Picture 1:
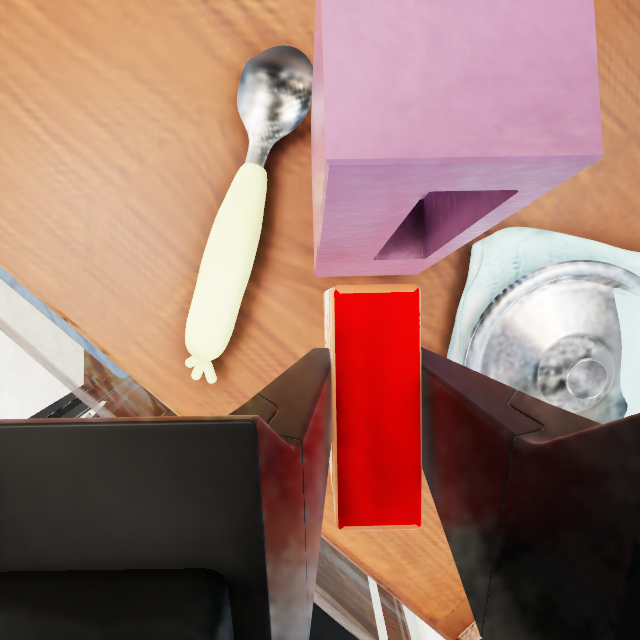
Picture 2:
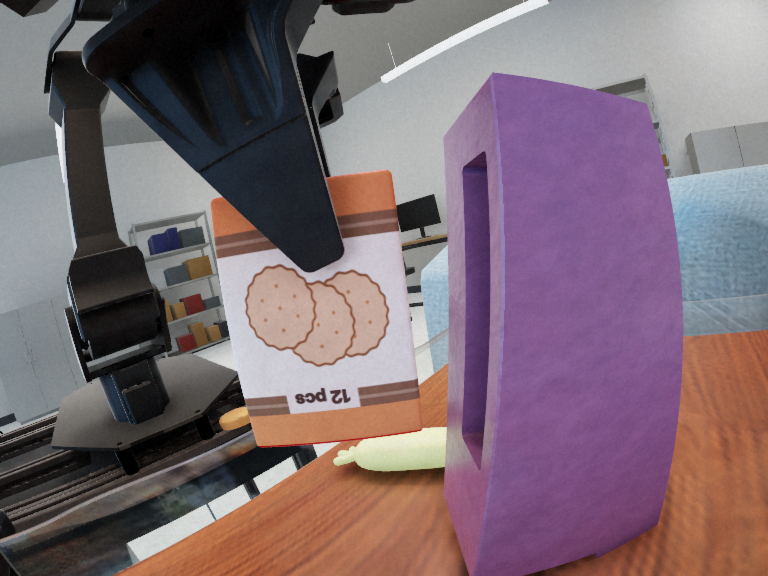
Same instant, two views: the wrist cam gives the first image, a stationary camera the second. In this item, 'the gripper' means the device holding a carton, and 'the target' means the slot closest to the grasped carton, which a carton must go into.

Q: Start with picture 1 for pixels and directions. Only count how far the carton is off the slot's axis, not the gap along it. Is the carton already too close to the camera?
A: Yes
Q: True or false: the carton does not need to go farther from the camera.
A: False
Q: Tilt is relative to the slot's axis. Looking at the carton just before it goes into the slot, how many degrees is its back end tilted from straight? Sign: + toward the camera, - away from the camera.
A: -6°
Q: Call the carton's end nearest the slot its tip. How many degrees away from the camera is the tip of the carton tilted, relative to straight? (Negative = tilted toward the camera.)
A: -6°
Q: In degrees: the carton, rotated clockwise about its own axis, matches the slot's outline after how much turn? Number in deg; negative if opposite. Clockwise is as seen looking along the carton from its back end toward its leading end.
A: 1
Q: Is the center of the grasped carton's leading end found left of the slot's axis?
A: Yes
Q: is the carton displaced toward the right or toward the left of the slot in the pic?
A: toward the left
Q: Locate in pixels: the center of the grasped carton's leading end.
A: (358,288)
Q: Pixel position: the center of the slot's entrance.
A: (425,235)
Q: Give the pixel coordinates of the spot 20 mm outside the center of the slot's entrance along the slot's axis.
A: (428,307)
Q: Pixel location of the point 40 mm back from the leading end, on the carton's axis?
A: (360,434)
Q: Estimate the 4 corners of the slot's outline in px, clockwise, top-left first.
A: (425,191), (521,189), (425,258), (372,260)
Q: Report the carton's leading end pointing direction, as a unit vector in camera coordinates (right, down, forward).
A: [-0.02, -1.00, -0.05]
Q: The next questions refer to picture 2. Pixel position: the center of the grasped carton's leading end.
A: (406,303)
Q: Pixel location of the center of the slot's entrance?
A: (476,317)
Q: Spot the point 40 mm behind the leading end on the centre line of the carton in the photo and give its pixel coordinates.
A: (266,322)
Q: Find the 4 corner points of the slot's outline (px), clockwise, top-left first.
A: (462,167), (485,149), (480,472), (461,435)
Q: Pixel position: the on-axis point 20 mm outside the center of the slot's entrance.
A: (390,322)
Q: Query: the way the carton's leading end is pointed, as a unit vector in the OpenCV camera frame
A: [0.99, -0.14, 0.03]
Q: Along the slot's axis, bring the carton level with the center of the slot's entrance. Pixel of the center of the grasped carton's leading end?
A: (456,301)
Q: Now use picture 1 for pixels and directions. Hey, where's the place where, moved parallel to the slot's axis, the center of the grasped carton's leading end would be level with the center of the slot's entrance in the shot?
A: (356,235)
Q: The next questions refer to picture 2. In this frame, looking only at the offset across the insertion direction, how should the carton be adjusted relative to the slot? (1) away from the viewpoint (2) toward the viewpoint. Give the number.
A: 2
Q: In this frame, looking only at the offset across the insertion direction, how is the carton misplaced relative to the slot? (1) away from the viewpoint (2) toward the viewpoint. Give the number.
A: 1
